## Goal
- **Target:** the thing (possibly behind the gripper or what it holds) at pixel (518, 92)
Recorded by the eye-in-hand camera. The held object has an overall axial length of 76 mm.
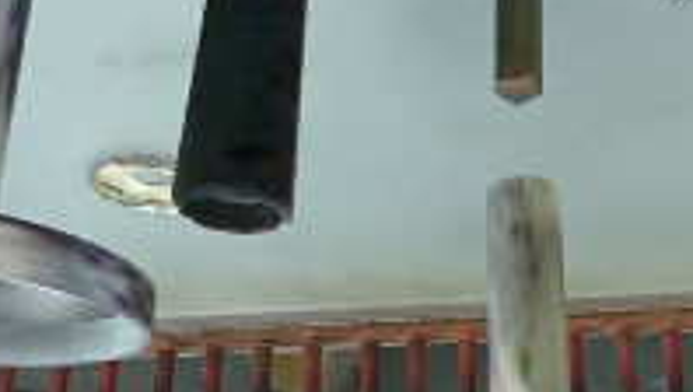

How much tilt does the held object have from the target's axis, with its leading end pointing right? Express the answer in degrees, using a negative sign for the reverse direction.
-0.2
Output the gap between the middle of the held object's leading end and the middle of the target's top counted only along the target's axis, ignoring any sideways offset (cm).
1.54 cm
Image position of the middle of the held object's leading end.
(523, 196)
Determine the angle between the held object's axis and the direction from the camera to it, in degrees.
57.5°
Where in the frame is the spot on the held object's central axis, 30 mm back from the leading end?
(528, 360)
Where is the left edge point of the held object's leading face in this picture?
(486, 197)
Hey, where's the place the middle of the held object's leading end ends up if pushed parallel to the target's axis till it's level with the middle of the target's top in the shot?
(520, 116)
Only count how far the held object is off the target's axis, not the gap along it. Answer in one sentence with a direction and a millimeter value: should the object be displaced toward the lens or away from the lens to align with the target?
It should be displaced 7.4 mm toward the lens.
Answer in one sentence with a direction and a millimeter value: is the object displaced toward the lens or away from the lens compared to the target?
It is displaced 7.4 mm away from the lens.
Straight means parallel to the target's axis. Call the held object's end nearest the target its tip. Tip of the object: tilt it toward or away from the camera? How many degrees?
Toward, 7.5°
